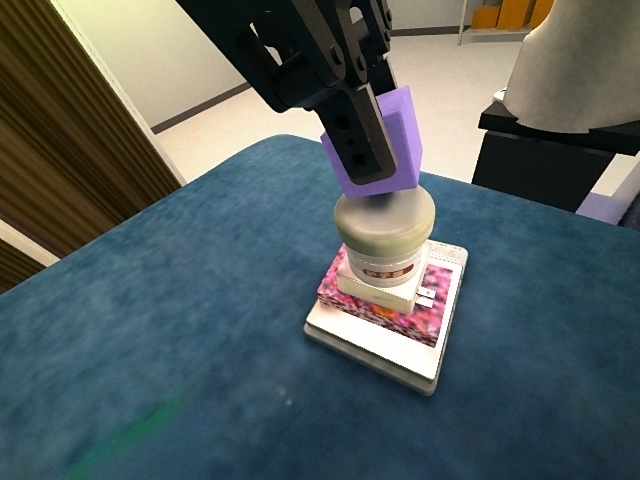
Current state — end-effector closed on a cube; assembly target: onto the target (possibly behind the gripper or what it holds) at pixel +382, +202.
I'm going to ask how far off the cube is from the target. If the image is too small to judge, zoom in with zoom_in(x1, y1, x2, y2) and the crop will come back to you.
zoom_in(280, 110, 460, 290)
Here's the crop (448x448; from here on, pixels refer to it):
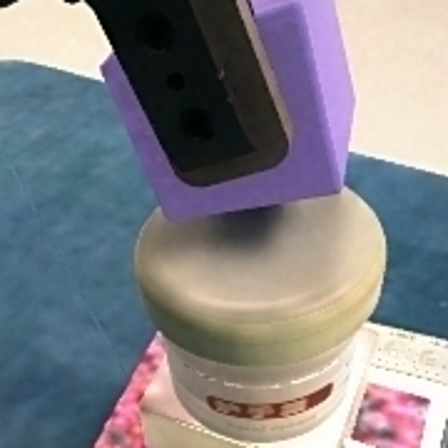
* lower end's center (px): (263, 162)
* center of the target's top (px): (254, 229)
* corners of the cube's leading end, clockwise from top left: (205, 137), (356, 101), (343, 195), (165, 225)
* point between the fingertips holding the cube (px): (249, 86)
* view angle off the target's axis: 50°
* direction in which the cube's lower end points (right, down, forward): [0.40, 0.73, 0.56]
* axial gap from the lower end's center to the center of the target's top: 0.0105 m
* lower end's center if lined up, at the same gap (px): (252, 190)
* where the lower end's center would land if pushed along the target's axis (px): (263, 200)

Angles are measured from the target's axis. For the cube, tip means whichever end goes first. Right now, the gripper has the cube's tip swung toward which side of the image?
Right

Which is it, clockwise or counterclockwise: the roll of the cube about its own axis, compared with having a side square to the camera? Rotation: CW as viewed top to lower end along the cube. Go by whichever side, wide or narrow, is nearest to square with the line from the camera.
clockwise

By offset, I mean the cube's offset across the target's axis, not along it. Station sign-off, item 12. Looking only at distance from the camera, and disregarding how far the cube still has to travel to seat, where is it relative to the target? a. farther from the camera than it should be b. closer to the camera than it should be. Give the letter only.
a

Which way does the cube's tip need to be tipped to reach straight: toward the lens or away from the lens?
Away from the lens, by 7°.
